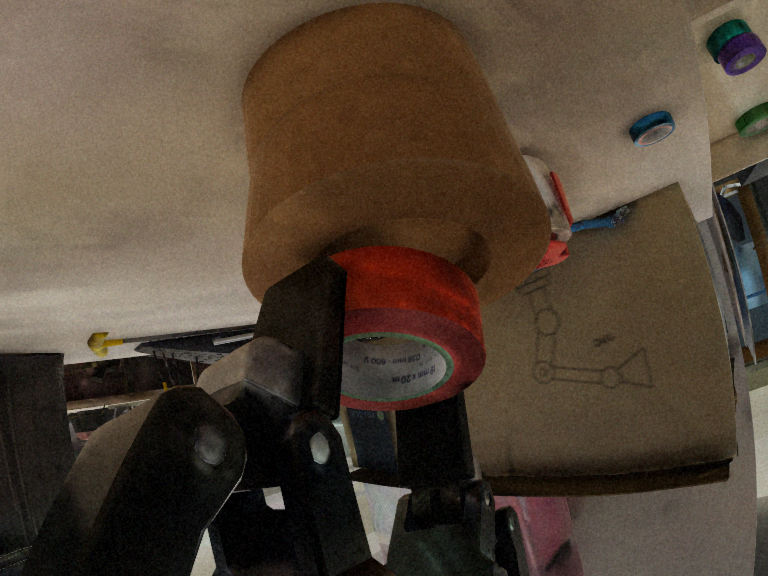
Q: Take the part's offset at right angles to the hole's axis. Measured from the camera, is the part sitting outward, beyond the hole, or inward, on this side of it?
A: Outward
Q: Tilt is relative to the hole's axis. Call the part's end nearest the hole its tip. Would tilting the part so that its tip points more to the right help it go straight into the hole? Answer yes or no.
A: no
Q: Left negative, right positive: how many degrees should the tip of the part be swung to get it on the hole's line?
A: -5°
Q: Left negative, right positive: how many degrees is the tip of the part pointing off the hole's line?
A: 5°
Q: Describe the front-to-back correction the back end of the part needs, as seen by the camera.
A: Leaning away from the camera
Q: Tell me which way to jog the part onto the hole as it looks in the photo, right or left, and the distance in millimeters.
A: Right, 6.2 millimeters
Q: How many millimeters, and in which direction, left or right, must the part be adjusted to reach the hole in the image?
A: 6.2 mm, right
